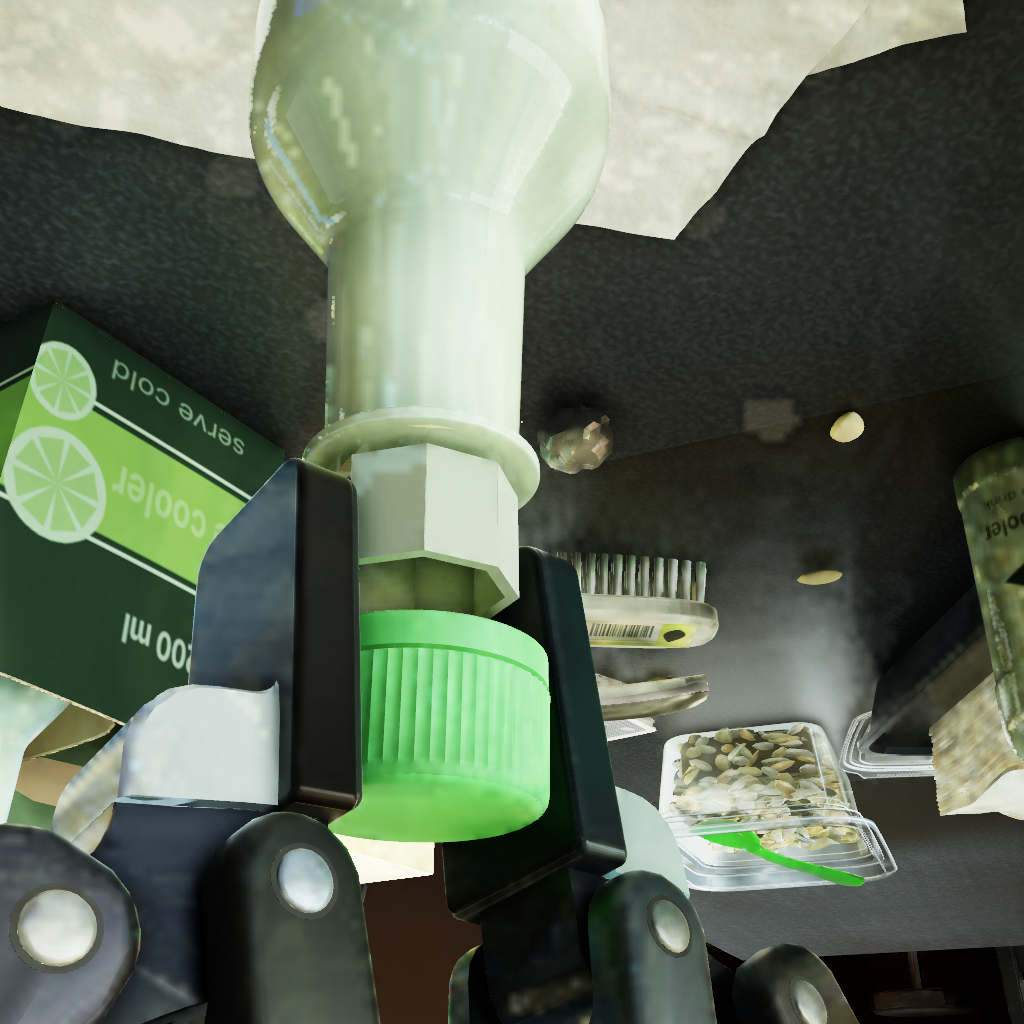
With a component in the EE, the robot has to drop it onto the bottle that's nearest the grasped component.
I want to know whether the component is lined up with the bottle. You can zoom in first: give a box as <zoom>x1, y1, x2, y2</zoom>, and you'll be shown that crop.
<zoom>200, 470, 560, 830</zoom>
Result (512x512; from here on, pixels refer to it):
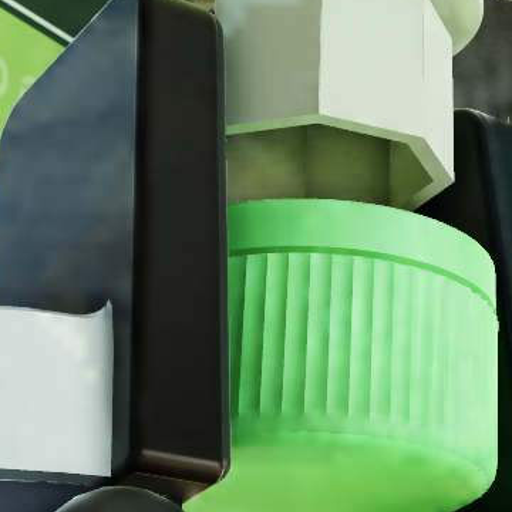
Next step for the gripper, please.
It's lined up and straight, so slide it straight on.
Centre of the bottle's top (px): [311, 177]
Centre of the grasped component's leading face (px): [313, 270]
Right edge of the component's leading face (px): [493, 276]
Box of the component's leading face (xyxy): [129, 197, 494, 331]
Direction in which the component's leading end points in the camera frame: [0.00, -0.88, 0.48]
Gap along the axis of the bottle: 7 mm
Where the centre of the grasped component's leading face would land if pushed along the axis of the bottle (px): [317, 180]
